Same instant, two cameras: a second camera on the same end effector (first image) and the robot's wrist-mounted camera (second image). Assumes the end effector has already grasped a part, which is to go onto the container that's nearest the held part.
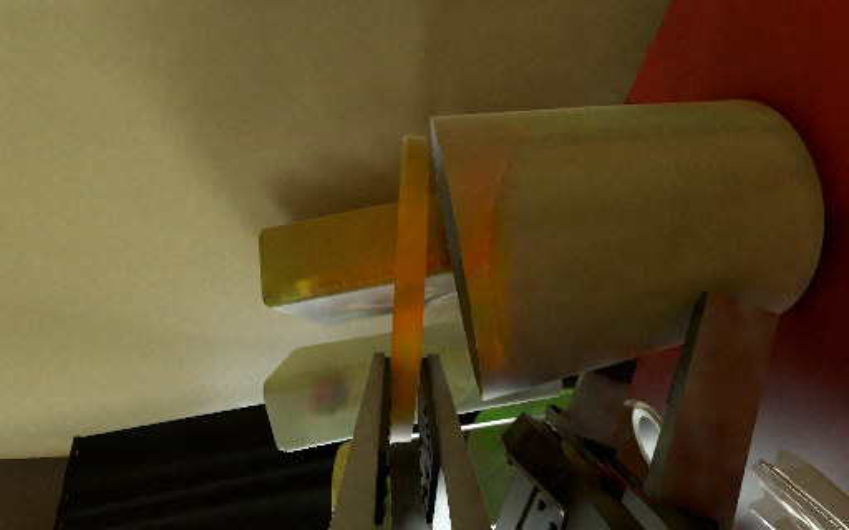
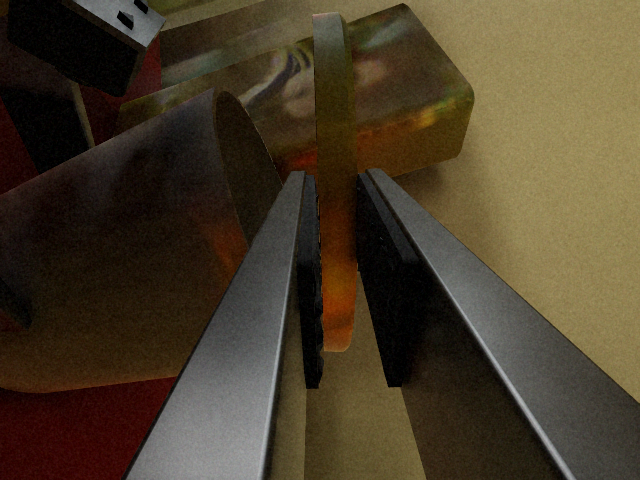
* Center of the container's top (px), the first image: (454, 262)
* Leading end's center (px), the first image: (415, 289)
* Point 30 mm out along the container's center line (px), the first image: (394, 274)
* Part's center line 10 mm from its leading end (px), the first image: (394, 288)
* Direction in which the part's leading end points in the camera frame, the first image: [1.00, 0.05, 0.07]
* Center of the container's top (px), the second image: (282, 233)
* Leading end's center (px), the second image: (318, 207)
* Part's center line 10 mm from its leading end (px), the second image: (340, 206)
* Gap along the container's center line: 21 mm
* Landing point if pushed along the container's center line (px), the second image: (275, 220)
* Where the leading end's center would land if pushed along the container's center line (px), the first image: (458, 281)

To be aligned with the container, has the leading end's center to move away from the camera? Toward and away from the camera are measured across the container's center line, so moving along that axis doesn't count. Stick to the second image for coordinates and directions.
Yes

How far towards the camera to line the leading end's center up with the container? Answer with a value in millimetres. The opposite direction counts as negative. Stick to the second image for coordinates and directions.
-6

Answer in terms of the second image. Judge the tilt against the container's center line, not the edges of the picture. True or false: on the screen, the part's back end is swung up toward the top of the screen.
False

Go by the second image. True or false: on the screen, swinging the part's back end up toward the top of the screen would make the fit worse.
False

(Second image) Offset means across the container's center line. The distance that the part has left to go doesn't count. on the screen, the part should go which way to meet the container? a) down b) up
a

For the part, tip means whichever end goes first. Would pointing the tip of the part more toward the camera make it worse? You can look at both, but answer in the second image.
Yes

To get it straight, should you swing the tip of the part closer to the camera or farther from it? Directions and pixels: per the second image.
farther

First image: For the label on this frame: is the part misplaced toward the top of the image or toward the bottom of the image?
Bottom

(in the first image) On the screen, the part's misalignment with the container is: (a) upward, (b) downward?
(b) downward
